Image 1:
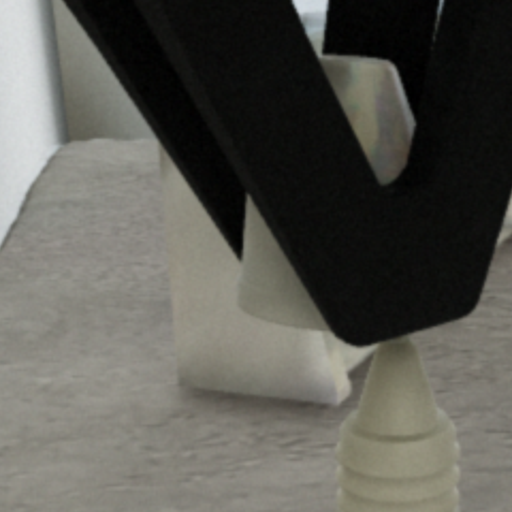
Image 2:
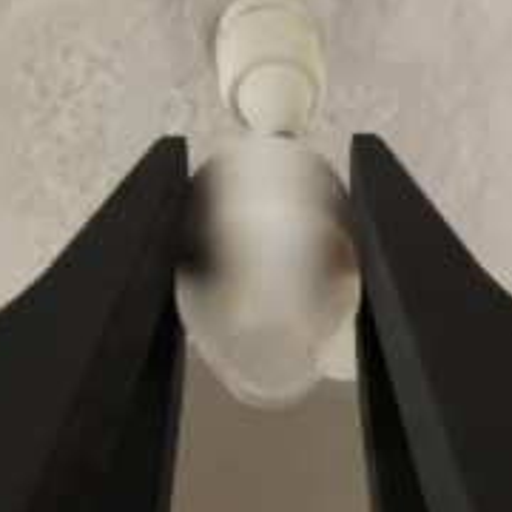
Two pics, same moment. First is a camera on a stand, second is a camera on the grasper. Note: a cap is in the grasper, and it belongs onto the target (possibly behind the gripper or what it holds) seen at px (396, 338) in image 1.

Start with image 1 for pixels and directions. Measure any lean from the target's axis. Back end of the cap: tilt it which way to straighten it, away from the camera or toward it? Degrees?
Toward the camera, 4.7°

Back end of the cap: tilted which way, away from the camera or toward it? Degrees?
Away from the camera, 4.7°

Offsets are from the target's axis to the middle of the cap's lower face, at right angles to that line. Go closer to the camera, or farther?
Farther.

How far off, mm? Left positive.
7.3 mm

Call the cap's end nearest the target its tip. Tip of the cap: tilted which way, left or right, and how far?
7.4° to the left

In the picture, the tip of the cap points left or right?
left

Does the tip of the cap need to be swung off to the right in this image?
Yes.
